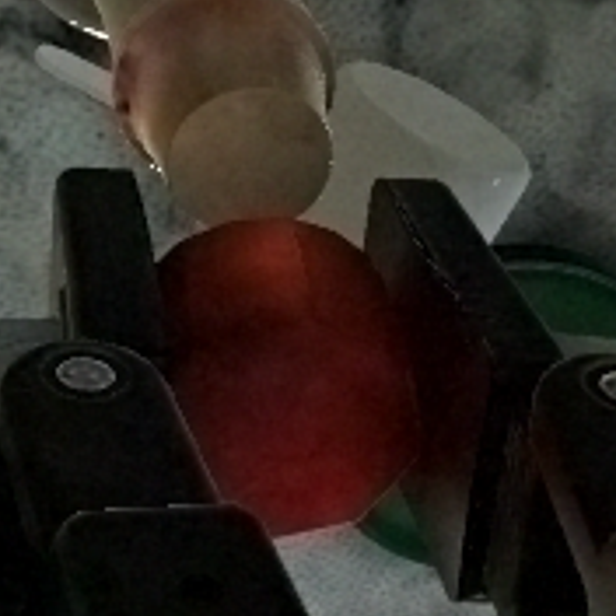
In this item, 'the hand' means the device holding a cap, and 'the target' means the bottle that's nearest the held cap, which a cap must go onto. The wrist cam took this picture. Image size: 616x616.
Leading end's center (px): [256, 326]
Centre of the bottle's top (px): [249, 163]
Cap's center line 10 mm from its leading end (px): [272, 401]
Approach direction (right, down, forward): [-0.01, -0.41, 0.91]
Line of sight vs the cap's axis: 41°
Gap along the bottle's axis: 32.4 mm
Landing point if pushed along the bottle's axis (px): [207, 158]
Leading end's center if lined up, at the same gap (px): [305, 330]

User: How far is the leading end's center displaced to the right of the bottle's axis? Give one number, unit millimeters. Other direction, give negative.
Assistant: -4.1

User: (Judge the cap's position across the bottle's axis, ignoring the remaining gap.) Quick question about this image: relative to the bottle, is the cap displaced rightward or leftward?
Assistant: It's displaced leftward.

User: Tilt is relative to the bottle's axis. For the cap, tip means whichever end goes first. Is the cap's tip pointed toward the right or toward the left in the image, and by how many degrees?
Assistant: Toward the right, 3°

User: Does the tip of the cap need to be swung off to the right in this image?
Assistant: No.

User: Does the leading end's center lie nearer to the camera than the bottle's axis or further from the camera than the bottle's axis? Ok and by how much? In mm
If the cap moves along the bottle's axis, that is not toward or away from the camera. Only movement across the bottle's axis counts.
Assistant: Nearer, 2.0 mm

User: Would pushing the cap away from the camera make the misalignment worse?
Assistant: No

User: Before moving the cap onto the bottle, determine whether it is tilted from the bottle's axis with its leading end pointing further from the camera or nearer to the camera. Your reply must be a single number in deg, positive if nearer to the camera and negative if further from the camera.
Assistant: 6

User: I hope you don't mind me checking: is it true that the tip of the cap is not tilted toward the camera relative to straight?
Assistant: No
